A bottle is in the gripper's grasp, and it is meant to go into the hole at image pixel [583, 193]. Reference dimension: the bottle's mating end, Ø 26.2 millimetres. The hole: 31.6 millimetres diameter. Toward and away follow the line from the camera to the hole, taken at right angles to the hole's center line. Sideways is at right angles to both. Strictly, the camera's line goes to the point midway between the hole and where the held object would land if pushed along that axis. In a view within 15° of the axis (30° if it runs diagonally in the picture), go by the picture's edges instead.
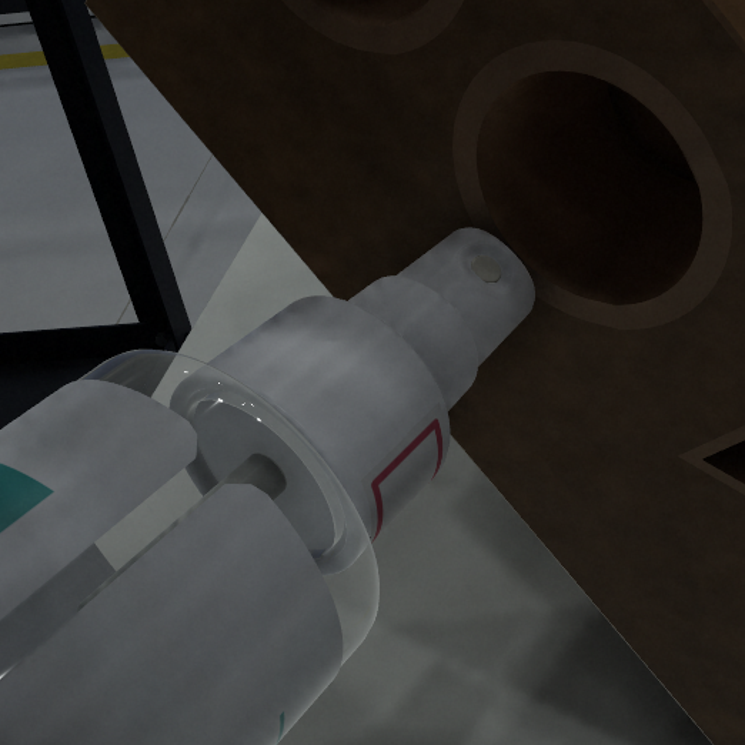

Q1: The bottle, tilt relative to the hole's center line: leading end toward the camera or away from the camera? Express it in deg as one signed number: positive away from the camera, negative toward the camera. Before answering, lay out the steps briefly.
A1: If it were straight, the bottle would be seen about 47° from end-on
It's seen about 48° from end-on
Its back end leans 48 - 47 = 1° away from the camera, so its leading end points toward the camera
So: -1
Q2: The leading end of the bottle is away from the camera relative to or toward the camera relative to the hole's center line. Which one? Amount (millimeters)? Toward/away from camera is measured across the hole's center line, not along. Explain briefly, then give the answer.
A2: Leading end at (491, 272), hole at (583, 193)
Gap along the axis ≈ 2.3 mm
Pushed straight in, it lands at (500, 264)
Its miss has a component of 109.3 px away from the camera
Scale that way ≈ 5.61 px/mm
Offset = 109.3 / 5.61 = 19.5 mm
So: Away, 19.5 mm
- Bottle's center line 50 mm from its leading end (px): (222, 512)
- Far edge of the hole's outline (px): (516, 253)
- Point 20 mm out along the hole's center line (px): (494, 272)
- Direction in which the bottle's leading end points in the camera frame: [0.52, -0.50, 0.69]
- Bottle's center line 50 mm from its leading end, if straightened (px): (224, 509)
